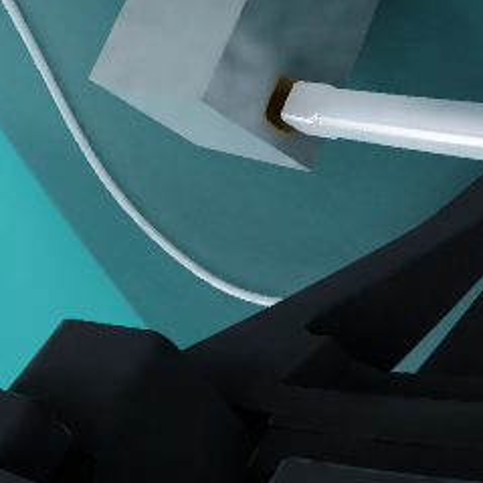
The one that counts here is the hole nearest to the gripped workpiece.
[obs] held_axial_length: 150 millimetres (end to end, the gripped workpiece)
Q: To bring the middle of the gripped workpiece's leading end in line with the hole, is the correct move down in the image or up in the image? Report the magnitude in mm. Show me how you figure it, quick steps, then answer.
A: Leading end at (299, 107), hole at (286, 105)
Gap along the axis ≈ 3.2 mm
Pushed straight in, it lands at (288, 105)
Its miss has a component of 0.5 px up in the image
Scale that way ≈ 4.51 px/mm
Offset = 0.5 / 4.51 = 0.1 mm
Final answer: down, 0.1 mm

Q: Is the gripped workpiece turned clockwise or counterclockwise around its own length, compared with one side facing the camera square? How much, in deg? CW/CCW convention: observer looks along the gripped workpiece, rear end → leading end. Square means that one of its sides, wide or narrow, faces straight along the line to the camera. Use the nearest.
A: clockwise, 19 deg

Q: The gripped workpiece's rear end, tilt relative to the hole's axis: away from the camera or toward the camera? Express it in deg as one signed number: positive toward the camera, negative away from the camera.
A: +9

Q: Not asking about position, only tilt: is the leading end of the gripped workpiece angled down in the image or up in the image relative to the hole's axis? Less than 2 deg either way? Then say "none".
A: none
